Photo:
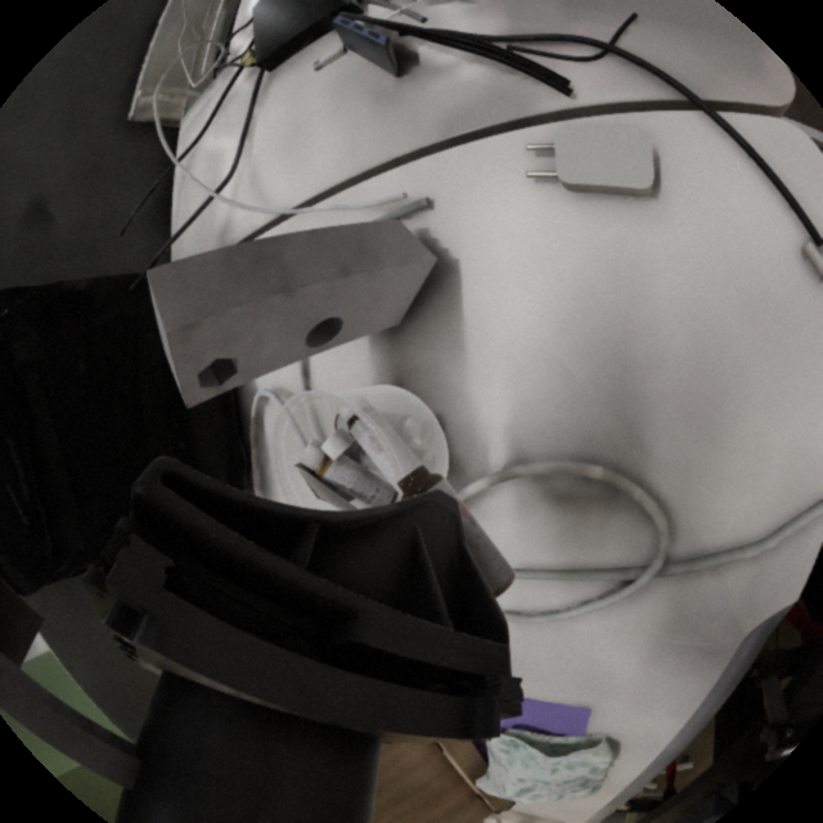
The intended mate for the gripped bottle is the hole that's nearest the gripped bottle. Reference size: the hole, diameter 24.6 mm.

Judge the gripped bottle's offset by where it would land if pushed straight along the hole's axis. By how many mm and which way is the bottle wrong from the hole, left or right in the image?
5 mm left
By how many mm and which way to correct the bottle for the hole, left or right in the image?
5 mm right
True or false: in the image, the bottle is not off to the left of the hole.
False
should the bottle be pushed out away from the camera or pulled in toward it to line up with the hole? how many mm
pushed out away from the camera, 11 mm
